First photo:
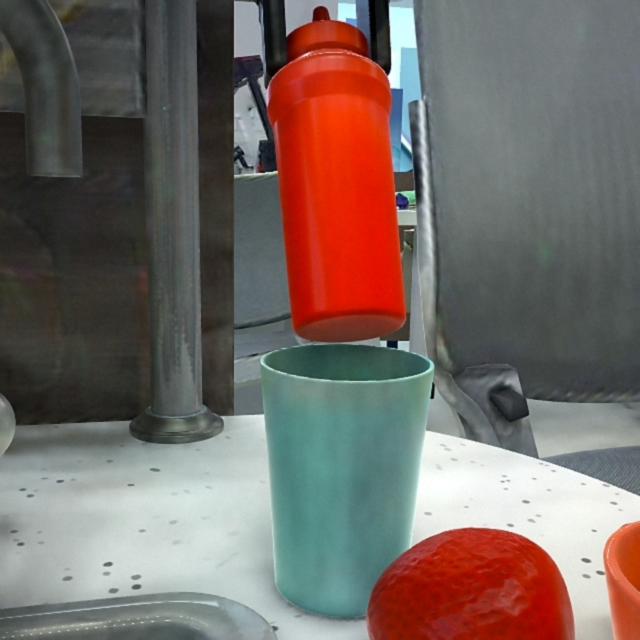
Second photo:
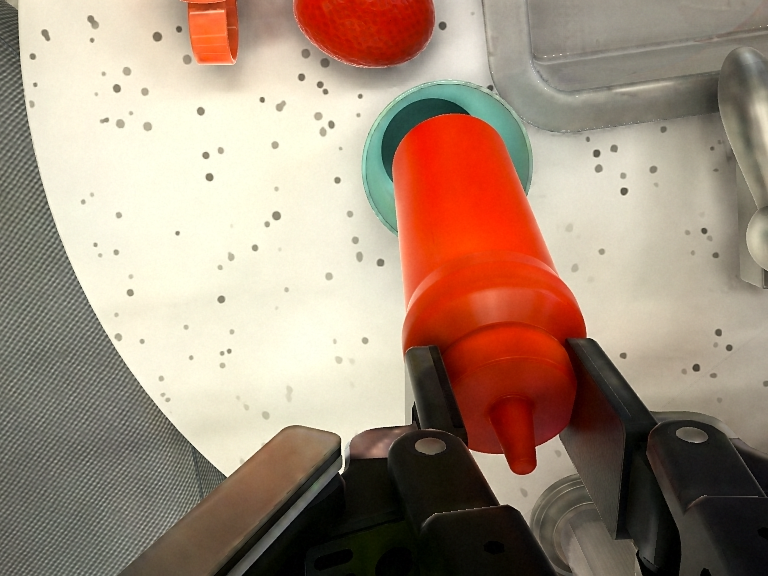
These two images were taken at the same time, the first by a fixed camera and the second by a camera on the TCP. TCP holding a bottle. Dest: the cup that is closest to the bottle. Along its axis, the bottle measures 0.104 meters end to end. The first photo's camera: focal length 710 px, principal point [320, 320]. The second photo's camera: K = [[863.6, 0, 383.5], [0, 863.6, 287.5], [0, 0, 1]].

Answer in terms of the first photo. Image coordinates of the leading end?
[349, 329]
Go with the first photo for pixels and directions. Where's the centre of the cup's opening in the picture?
[346, 360]
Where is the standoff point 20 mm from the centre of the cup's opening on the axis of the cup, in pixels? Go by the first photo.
[348, 288]
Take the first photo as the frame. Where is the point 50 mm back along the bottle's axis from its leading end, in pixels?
[334, 165]
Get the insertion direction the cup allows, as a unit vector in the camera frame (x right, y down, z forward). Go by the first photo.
[-0.02, 0.99, 0.16]
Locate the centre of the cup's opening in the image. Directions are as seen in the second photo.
[447, 168]
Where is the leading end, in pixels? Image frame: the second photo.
[449, 163]
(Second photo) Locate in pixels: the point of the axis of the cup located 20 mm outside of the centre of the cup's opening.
[453, 175]
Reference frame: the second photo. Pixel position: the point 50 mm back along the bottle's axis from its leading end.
[477, 278]
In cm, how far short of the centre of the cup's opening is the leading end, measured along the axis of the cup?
0.9 cm
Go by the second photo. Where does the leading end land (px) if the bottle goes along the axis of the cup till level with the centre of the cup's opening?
[446, 160]
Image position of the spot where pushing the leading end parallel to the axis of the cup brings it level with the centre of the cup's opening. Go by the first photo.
[348, 362]
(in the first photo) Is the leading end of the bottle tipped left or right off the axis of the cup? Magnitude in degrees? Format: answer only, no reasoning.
right, 7 deg
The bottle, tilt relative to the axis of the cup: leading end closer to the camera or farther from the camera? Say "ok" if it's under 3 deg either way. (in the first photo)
closer
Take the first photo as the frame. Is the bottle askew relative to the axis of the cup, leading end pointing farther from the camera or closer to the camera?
closer
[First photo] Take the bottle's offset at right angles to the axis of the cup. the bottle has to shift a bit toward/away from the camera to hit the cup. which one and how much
away, 2 mm
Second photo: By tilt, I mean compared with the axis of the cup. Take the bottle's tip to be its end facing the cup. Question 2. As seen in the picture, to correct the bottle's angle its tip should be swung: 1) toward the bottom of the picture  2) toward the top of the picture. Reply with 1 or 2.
1
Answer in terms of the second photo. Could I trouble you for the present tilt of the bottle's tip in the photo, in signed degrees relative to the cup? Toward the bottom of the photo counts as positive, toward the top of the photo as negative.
-26°
